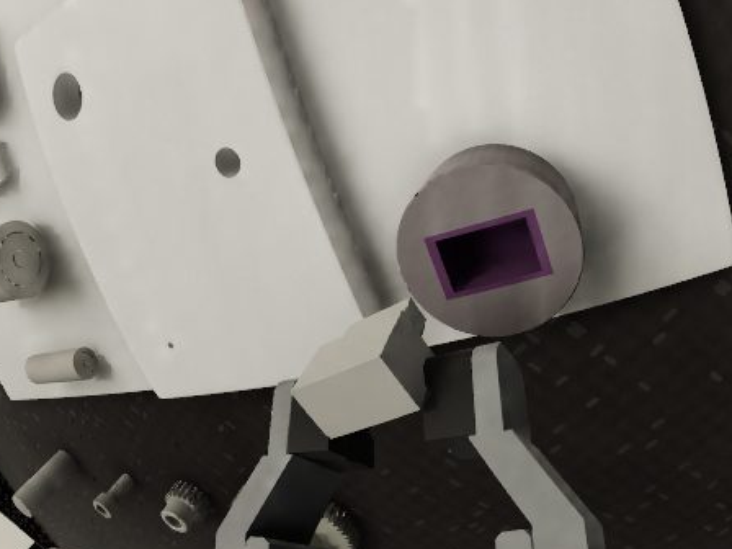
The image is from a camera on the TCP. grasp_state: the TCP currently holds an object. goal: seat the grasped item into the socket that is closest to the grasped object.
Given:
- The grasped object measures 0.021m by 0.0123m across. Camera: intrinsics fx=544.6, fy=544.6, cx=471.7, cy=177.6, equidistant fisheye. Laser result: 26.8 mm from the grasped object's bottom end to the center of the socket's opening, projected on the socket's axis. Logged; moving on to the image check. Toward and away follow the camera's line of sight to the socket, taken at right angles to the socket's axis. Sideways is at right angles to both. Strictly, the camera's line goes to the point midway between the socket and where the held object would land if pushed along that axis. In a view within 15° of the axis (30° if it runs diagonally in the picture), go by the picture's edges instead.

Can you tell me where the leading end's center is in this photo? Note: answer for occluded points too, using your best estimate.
(389, 326)
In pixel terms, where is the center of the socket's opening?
(488, 256)
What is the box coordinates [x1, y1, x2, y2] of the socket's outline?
[434, 216, 542, 292]
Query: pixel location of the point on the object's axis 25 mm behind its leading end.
(353, 398)
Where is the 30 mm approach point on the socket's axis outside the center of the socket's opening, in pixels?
(473, 314)
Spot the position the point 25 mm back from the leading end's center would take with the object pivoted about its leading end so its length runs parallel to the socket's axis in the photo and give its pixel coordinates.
(353, 395)
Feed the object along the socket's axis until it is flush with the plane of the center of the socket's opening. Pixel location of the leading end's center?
(416, 274)
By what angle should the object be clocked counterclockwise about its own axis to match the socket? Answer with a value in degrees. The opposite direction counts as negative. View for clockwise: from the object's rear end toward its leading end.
-12
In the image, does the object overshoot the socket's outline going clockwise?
No.
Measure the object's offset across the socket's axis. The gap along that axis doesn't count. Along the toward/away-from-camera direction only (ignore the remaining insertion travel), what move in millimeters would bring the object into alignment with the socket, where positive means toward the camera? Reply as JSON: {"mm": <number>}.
{"mm": 12.2}
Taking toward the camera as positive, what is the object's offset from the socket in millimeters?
-12.2 mm
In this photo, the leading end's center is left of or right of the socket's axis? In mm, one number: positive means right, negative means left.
-15.2
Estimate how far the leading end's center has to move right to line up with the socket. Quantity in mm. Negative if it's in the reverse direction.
15.2
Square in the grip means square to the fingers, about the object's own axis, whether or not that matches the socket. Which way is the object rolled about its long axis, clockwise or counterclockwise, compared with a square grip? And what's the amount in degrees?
Counterclockwise, 12°
